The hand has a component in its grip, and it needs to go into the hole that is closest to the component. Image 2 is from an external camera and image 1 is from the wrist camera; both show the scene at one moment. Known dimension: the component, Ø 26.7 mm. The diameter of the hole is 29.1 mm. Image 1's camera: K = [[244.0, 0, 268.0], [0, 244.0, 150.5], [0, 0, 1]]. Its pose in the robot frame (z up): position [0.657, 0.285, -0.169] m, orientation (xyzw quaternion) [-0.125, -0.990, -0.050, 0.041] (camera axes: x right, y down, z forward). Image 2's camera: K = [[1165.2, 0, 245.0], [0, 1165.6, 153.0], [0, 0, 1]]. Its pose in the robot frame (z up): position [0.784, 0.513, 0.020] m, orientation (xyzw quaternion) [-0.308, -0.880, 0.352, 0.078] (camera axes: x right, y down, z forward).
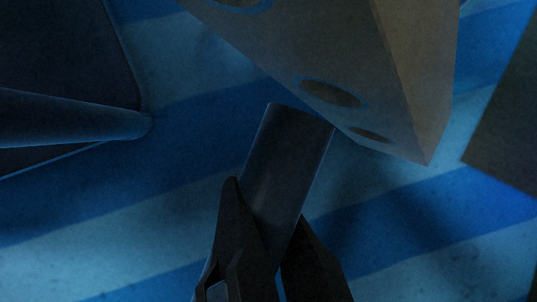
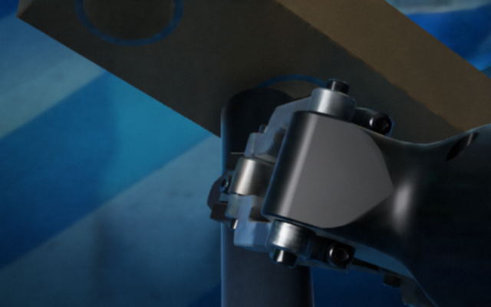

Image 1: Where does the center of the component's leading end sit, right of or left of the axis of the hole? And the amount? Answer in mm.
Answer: left, 7.1 mm
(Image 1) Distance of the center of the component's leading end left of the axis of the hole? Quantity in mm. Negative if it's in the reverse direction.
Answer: 7.1
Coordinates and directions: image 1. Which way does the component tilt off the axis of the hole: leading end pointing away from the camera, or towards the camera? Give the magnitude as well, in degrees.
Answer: 0°
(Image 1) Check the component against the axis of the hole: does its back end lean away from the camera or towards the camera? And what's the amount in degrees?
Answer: 0°
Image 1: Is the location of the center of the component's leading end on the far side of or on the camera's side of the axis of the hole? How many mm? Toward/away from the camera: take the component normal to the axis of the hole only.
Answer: camera's side, 15.7 mm
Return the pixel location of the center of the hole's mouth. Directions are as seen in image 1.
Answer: [329, 94]
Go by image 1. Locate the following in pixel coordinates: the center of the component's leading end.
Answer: [301, 116]
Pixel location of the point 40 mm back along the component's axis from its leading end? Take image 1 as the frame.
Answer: [262, 212]
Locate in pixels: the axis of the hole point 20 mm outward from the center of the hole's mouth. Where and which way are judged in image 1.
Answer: [311, 136]
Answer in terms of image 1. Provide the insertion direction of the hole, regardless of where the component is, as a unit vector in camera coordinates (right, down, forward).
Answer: [0.38, -0.92, -0.05]
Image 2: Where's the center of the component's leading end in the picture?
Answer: [260, 116]
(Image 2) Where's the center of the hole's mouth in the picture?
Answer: [292, 109]
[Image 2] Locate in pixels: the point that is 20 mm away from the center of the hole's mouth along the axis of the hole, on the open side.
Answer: [294, 151]
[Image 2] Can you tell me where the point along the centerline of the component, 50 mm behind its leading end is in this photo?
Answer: [265, 232]
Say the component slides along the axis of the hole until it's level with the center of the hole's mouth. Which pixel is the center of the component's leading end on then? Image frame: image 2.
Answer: [260, 84]
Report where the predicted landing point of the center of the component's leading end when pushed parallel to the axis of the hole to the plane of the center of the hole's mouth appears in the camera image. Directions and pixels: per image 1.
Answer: [317, 78]
